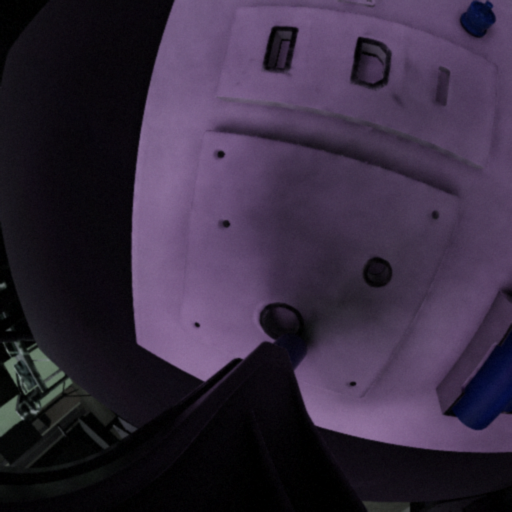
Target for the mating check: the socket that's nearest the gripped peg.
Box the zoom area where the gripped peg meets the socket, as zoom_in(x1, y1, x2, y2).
zoom_in(250, 300, 360, 410)
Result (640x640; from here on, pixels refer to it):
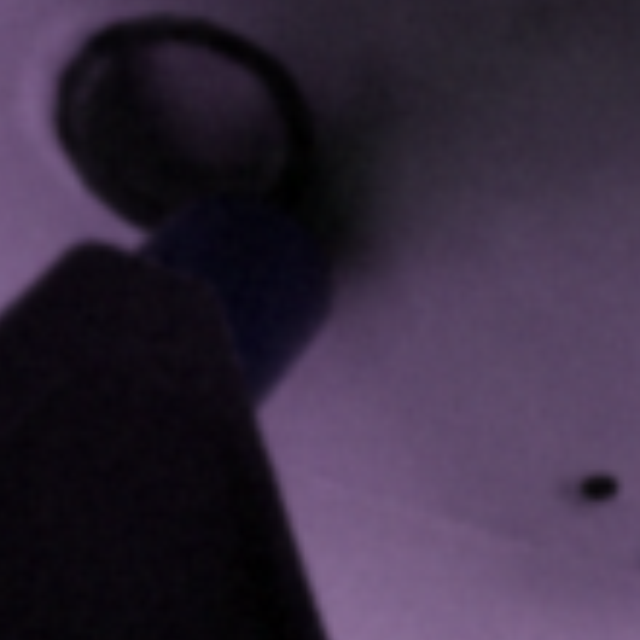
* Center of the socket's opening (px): (184, 134)
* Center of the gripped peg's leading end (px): (246, 276)
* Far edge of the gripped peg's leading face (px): (211, 345)
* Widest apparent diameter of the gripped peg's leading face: 186 px
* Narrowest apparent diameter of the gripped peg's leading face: 157 px
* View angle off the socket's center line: 35.7°
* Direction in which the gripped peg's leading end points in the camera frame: [0.50, -0.09, 0.86]
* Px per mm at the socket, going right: 12.4
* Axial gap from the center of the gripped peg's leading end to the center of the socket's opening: 3 mm
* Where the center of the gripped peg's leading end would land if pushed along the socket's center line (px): (253, 257)
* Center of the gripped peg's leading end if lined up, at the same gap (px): (175, 152)
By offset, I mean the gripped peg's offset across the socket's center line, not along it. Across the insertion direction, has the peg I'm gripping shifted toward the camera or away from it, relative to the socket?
It has shifted away from the camera.
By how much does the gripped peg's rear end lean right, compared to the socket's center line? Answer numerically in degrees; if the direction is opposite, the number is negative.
-13.1
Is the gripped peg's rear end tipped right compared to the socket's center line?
No
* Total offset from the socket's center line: 13 mm
